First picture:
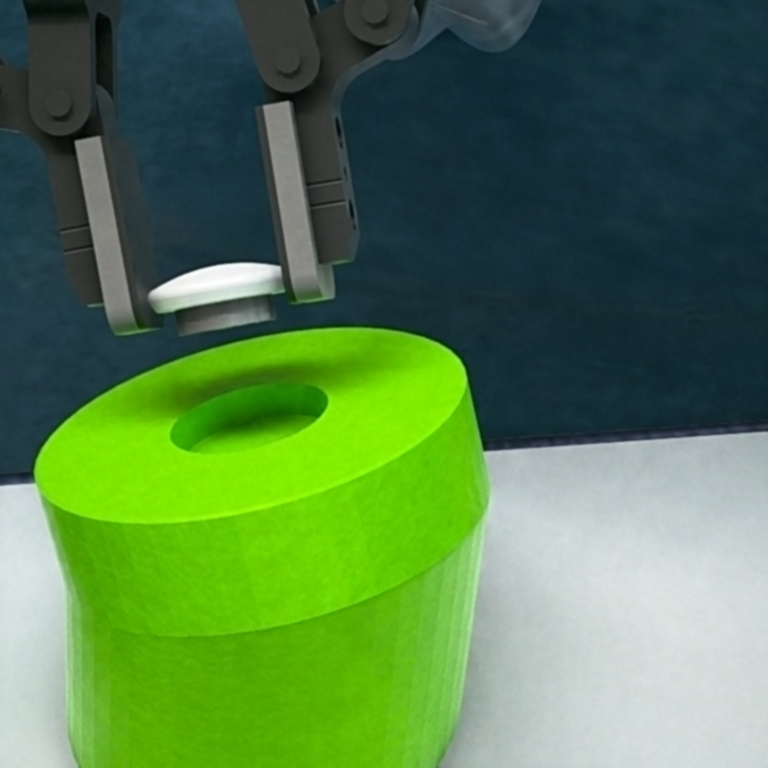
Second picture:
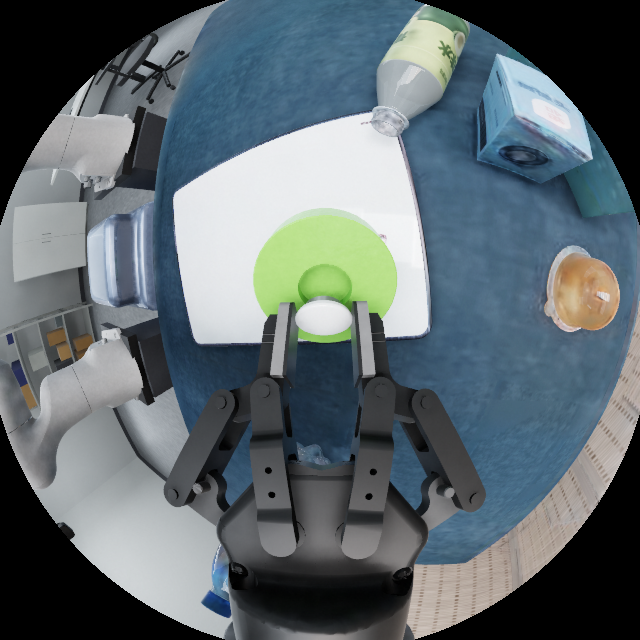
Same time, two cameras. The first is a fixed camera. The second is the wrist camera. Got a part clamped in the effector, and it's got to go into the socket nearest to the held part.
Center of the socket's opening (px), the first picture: (249, 417)
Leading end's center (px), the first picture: (227, 327)
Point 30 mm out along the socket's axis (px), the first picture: (213, 276)
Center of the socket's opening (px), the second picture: (324, 289)
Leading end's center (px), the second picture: (323, 307)
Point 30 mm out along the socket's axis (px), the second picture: (324, 320)
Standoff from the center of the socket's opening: 19 mm
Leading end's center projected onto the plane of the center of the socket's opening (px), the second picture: (324, 288)
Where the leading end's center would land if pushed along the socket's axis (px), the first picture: (250, 418)

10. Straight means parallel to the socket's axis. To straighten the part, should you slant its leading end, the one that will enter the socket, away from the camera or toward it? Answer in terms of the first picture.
away

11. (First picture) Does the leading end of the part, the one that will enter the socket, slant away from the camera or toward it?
toward

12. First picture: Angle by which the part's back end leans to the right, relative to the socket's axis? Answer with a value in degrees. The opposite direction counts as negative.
+4

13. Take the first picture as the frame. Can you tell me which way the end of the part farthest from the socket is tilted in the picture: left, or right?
Right

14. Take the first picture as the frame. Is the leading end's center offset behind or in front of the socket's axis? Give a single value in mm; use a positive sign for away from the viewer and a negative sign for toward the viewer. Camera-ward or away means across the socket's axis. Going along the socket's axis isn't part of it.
-1

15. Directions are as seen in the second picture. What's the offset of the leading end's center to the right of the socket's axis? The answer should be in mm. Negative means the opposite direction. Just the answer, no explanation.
0
